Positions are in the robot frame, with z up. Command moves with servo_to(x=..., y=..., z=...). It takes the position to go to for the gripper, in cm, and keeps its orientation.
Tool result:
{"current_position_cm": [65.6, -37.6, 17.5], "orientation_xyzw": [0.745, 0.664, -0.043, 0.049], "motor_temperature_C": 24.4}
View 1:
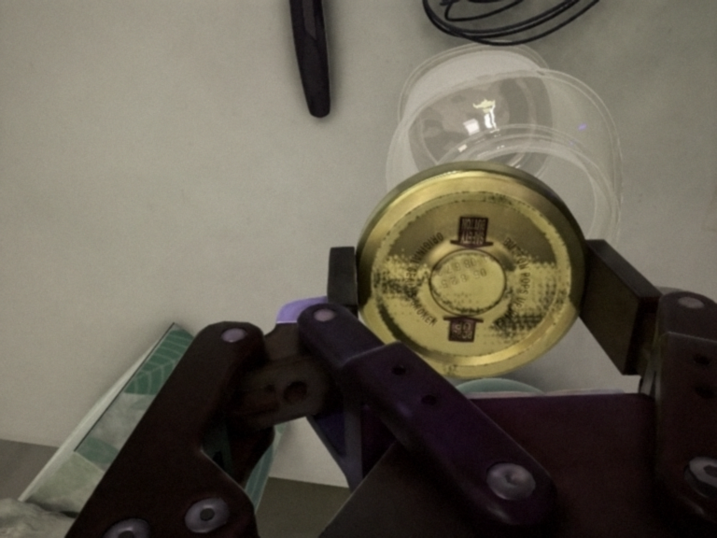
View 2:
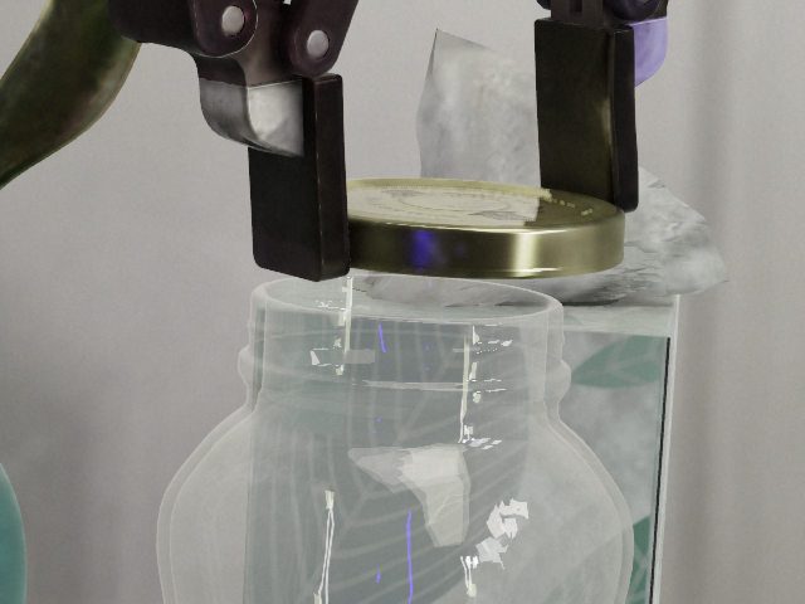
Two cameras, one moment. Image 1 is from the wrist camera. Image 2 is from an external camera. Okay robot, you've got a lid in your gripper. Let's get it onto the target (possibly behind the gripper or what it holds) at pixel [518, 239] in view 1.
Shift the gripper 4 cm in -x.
servo_to(x=61.6, y=-37.6, z=17.5)

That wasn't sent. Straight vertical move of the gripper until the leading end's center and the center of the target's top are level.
servo_to(x=65.6, y=-37.6, z=16.8)

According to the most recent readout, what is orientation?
[0.745, 0.664, -0.043, 0.049]
